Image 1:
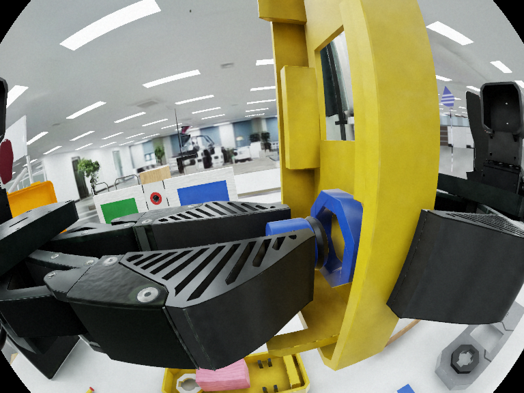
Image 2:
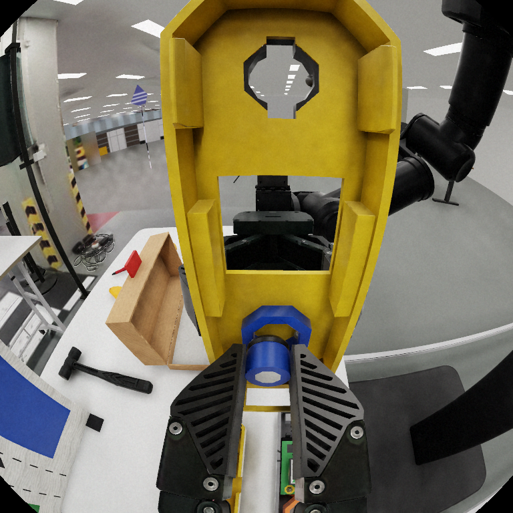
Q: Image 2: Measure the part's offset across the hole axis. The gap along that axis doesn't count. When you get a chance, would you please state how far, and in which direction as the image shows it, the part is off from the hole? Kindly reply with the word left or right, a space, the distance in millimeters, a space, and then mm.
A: left 4.1 mm
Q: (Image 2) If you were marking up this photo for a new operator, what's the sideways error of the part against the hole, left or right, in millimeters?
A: Left, 4.1 mm
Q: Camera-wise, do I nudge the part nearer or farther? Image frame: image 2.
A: nearer
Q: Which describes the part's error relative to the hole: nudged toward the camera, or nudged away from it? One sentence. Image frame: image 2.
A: It's nudged away from the camera.
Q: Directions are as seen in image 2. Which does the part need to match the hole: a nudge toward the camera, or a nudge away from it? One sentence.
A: It needs a nudge toward the camera.
